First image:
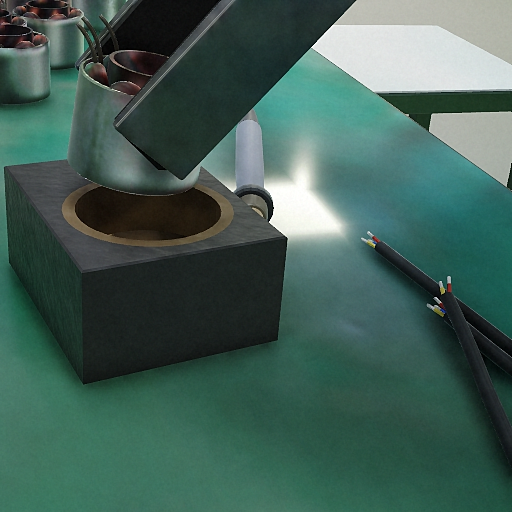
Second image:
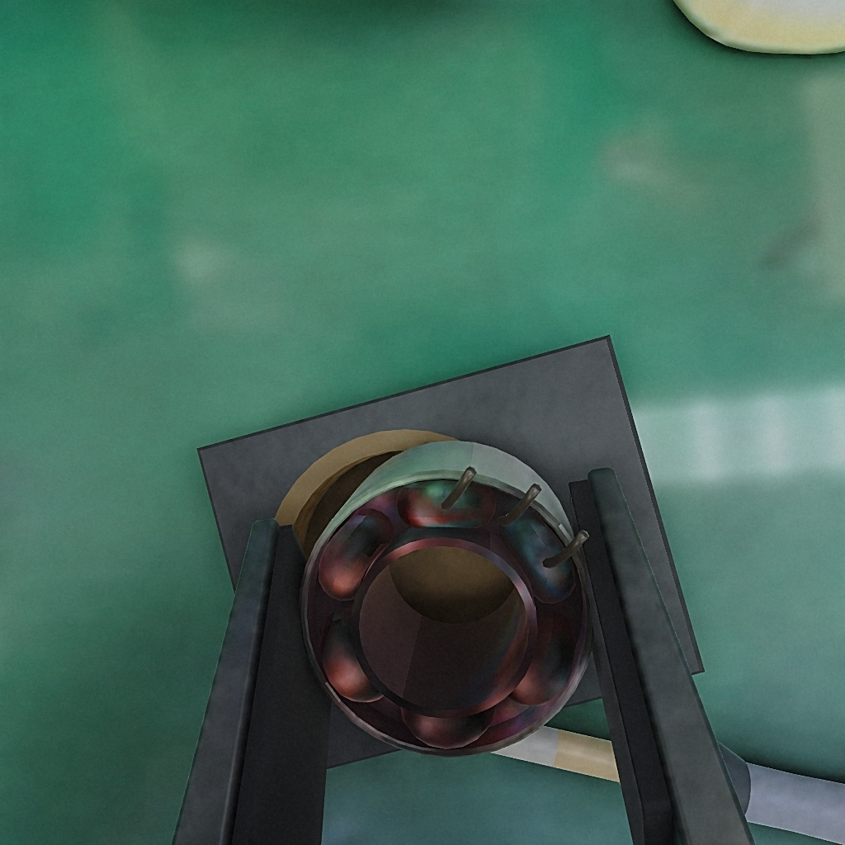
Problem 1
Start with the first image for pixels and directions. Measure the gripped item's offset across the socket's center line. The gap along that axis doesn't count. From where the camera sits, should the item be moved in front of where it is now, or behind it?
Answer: in front
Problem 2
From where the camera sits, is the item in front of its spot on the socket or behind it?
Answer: behind
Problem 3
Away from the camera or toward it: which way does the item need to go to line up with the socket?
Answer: toward
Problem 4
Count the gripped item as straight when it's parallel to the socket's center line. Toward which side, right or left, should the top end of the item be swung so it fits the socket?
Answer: left
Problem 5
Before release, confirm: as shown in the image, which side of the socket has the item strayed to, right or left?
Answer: Left
